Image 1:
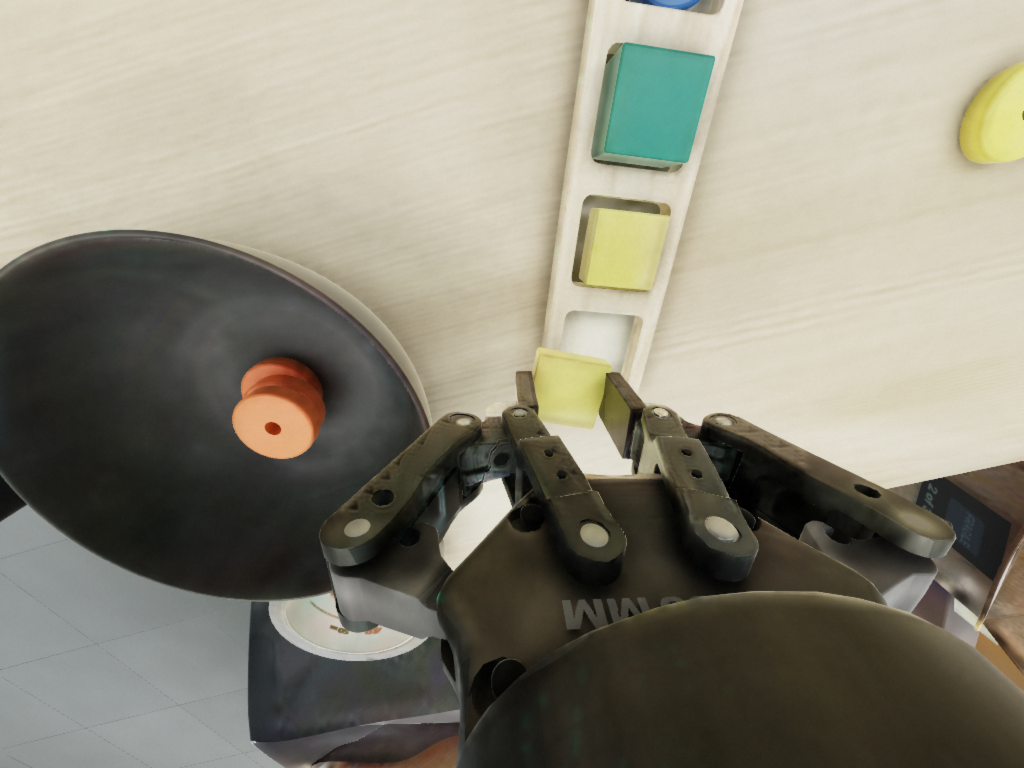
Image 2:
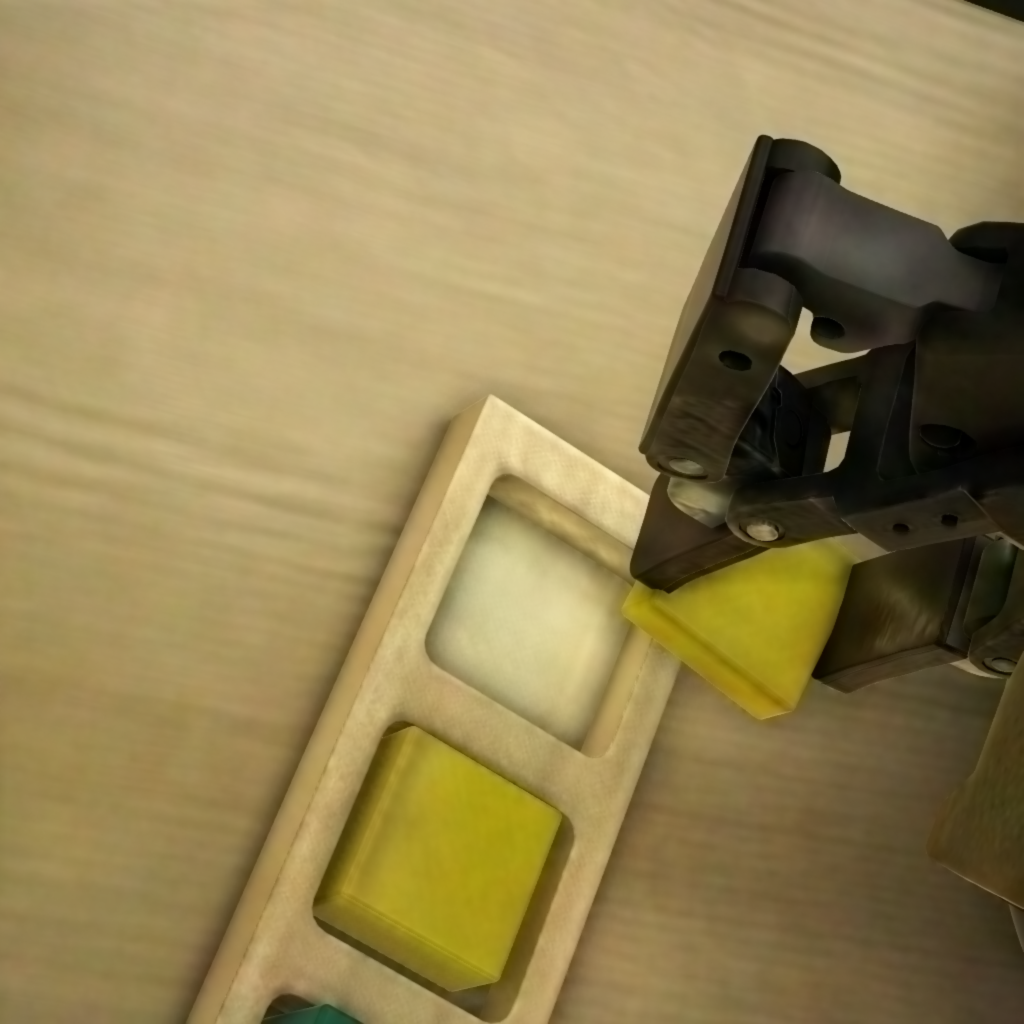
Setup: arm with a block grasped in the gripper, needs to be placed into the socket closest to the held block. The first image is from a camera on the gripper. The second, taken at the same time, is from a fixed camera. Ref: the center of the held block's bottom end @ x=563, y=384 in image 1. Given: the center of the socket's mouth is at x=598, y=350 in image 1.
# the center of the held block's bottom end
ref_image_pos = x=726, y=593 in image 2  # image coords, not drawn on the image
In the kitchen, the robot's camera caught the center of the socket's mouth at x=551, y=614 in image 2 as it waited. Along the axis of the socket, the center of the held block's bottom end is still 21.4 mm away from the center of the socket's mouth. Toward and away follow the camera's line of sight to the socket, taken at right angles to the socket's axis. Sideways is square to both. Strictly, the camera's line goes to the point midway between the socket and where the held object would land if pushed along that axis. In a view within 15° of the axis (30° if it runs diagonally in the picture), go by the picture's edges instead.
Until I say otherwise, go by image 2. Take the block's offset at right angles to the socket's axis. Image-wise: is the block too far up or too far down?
Too far down
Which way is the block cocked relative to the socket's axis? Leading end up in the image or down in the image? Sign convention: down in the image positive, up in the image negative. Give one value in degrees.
-1.9
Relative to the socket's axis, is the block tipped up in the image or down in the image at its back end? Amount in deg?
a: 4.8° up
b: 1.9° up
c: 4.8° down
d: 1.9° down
d
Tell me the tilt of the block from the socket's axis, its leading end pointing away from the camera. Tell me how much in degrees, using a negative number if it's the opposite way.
0.8
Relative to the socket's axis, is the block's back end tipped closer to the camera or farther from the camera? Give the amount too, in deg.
Closer, 0.8°
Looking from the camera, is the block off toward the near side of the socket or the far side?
Far side
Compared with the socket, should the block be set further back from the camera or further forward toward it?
Further forward
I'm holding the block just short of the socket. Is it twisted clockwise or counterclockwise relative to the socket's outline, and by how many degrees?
Clockwise, 5.6 degrees.
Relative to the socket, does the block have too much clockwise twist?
Yes.
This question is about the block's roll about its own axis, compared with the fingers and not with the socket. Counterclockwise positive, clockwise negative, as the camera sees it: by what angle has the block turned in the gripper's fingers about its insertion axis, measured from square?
-9.9°
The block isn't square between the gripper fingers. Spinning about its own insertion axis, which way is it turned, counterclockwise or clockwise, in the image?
clockwise
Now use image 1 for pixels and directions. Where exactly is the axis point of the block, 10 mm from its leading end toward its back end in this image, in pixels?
x=567, y=393
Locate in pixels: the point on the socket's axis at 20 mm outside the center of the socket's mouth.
x=608, y=365
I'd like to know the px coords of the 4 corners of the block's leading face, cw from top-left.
x=537, y=346, x=606, y=358, x=587, y=419, x=522, y=408
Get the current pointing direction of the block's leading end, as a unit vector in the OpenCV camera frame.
[-0.03, -0.40, 0.92]
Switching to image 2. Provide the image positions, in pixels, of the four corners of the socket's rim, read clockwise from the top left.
x=499, y=464, x=676, y=577, x=604, y=766, x=418, y=654
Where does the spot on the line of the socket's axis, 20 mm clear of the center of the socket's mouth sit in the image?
x=610, y=588
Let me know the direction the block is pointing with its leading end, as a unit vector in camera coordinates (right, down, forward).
[-0.49, 0.22, 0.85]
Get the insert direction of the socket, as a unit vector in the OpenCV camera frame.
[-0.48, 0.25, 0.84]
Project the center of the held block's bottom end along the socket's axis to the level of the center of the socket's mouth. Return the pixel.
x=660, y=620
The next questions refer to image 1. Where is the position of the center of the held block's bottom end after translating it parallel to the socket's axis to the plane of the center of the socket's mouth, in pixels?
x=556, y=366
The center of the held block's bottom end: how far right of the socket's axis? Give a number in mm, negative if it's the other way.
-22.2
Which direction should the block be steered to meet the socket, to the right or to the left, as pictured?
It should be steered to the right.
